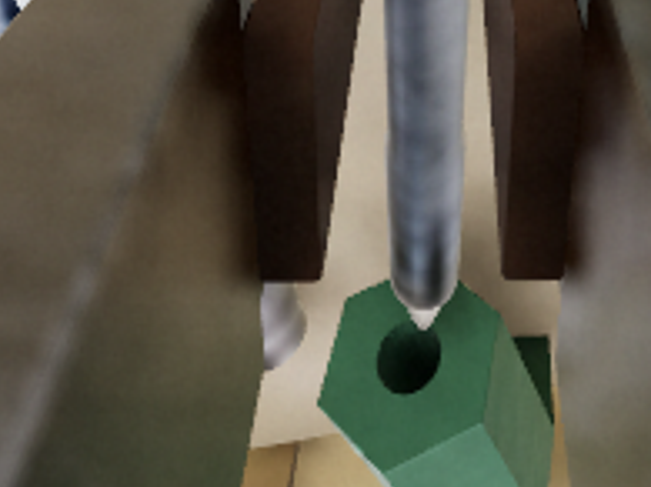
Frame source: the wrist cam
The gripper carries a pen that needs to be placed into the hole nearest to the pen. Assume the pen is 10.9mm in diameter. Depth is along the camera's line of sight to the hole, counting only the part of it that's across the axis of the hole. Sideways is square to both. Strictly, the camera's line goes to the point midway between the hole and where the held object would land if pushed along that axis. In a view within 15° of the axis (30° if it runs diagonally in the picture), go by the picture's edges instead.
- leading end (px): (423, 327)
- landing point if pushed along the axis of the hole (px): (425, 329)

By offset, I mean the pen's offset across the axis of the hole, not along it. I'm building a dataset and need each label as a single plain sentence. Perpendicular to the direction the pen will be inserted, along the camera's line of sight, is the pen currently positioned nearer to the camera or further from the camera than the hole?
It is positioned further from the camera.

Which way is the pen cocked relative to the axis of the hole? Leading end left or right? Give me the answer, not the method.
left

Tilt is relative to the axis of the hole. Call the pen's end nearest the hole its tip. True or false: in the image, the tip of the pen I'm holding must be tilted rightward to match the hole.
True

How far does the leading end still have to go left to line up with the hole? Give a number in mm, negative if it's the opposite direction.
+4.6

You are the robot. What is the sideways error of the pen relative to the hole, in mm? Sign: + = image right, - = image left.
+4.6 mm
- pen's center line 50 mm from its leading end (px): (425, 180)
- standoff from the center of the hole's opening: 0.9 mm

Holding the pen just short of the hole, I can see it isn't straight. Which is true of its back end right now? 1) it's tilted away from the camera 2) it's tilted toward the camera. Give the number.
2

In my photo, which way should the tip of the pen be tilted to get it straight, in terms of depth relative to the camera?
Toward the camera
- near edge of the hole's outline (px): (426, 386)
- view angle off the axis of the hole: 28 deg
